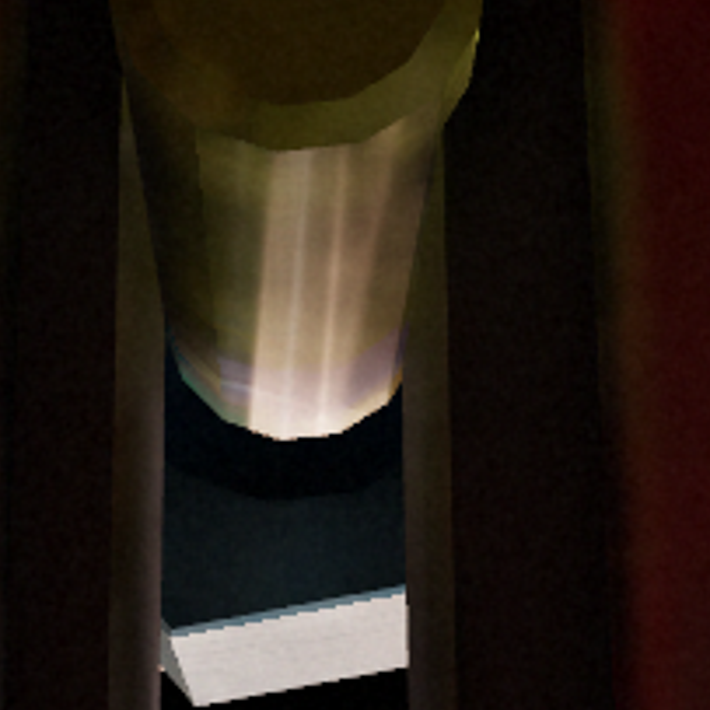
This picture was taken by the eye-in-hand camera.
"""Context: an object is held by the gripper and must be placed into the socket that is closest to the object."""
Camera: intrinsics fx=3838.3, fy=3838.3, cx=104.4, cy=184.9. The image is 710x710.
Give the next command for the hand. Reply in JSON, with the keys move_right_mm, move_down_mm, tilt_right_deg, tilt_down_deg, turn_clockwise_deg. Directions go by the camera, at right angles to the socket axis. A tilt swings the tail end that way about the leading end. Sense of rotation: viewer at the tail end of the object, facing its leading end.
{"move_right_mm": -0.1, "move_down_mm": -1.9, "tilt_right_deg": 0, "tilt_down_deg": 1, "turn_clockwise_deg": 0}
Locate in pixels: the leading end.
(294, 314)
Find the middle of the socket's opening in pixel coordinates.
(289, 292)
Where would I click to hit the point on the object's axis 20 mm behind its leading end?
(295, 156)
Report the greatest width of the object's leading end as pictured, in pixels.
260
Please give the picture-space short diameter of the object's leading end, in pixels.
251
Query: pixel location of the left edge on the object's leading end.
(163, 315)
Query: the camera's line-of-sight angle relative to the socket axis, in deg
10
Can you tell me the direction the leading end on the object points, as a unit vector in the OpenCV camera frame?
[0.05, 0.22, 0.97]
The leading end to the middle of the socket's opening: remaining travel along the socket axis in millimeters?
Hard to tell when looking along the axis: about 0 to 11 mm. A side view would settle it.
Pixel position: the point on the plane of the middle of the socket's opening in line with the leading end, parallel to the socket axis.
(294, 352)
